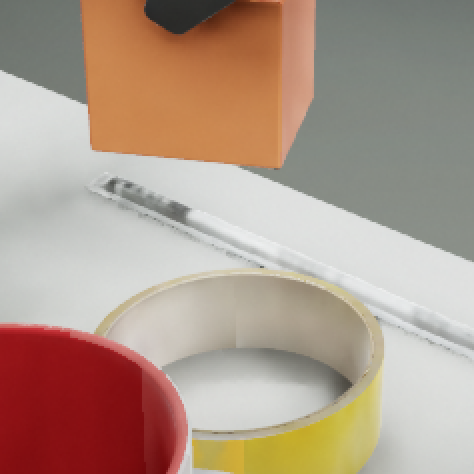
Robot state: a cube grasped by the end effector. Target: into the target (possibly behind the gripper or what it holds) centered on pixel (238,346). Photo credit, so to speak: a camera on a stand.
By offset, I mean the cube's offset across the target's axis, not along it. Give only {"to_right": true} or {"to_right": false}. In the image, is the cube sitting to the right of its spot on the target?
{"to_right": false}
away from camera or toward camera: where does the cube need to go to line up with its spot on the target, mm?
toward camera, 19 mm
